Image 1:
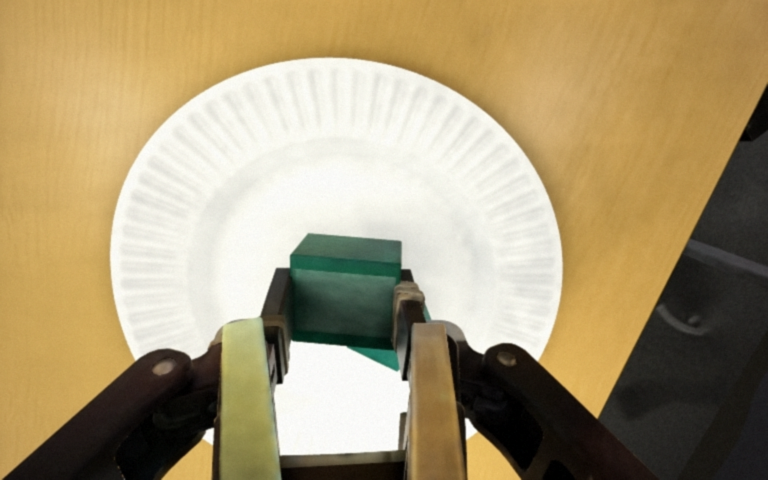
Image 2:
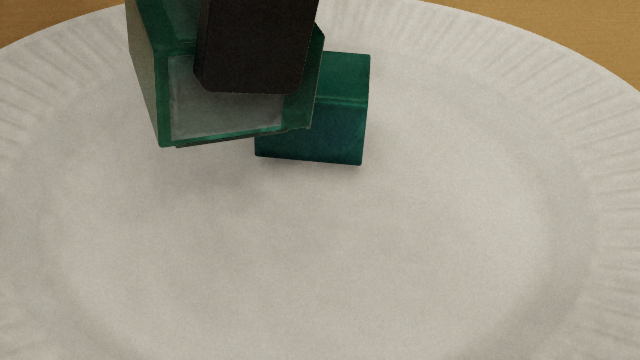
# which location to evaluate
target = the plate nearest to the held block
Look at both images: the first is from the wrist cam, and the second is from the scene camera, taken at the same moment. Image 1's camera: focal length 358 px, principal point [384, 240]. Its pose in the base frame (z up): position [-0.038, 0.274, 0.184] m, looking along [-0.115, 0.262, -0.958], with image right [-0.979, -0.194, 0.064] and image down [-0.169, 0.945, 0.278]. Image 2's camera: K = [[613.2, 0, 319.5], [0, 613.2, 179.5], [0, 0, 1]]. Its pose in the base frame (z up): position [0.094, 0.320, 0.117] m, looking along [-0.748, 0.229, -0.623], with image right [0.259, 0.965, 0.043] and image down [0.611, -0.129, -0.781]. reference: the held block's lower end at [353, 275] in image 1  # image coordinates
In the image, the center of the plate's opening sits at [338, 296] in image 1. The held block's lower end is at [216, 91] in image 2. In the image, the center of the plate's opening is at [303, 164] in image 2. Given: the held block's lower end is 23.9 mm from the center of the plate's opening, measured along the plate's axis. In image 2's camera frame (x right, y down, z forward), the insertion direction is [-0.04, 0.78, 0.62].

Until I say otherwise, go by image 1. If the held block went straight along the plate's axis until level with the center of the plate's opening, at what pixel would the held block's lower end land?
[354, 257]

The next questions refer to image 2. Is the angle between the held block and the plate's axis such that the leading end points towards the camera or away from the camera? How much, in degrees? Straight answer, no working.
5 degrees away

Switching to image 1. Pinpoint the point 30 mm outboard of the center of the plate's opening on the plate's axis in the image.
[334, 325]

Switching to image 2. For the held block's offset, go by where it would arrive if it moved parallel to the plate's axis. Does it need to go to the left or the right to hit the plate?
right

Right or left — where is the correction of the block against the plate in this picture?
Right

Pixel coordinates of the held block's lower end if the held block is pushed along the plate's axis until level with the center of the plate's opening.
[221, 165]

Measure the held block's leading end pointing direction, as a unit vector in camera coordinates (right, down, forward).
[-0.14, 0.72, 0.68]

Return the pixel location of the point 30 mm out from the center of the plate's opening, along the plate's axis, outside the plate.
[306, 71]

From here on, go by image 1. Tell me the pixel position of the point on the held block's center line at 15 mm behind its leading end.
[348, 290]

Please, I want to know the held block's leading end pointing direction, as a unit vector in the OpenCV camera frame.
[0.05, -0.32, 0.94]

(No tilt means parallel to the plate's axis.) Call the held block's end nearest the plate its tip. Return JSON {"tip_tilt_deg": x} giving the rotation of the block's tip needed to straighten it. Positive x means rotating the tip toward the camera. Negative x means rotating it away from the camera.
{"tip_tilt_deg": -4}

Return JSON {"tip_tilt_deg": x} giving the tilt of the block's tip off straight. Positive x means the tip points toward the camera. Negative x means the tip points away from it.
{"tip_tilt_deg": 4}

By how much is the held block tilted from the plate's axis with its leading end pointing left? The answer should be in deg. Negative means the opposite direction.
-6
